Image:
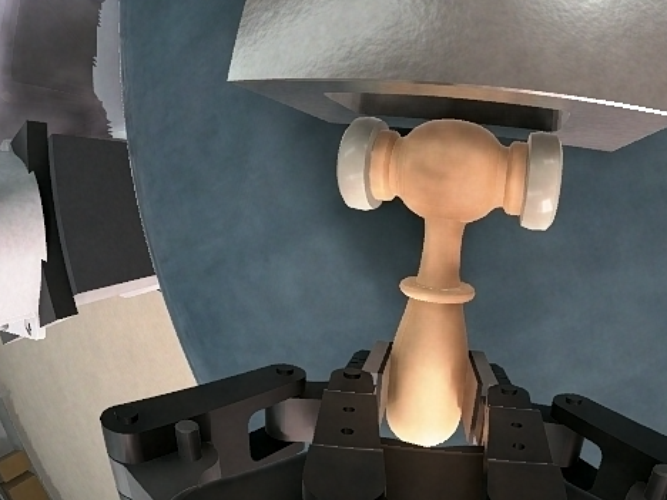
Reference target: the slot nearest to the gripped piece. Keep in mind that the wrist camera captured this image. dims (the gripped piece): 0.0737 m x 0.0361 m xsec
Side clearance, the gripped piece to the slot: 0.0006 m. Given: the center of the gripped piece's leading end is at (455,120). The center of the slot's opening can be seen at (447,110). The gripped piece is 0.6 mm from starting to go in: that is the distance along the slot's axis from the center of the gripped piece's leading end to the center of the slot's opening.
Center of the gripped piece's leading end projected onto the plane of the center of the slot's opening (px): (455,119)

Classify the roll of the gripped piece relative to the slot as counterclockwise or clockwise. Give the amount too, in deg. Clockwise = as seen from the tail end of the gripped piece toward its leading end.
Clockwise, 1 degree

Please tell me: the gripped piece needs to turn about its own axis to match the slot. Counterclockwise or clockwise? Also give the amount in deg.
Counterclockwise, 1 degree
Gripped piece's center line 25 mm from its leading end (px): (447,190)

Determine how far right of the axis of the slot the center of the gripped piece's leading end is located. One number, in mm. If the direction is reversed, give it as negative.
3.1

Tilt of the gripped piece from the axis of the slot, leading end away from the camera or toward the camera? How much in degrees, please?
Away, 3 degrees

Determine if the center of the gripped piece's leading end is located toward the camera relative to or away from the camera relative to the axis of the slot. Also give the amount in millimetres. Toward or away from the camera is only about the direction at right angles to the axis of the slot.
Hard to tell from this view: somewhere between 6.0 mm away and 16.0 mm away. A closer look or another angle would help.

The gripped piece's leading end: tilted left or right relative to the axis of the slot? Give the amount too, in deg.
0 degrees

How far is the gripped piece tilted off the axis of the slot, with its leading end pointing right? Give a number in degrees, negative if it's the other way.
0
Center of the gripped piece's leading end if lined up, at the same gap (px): (447,112)

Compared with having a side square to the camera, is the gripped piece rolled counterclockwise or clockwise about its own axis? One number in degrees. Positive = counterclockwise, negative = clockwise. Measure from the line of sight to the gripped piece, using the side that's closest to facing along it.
7
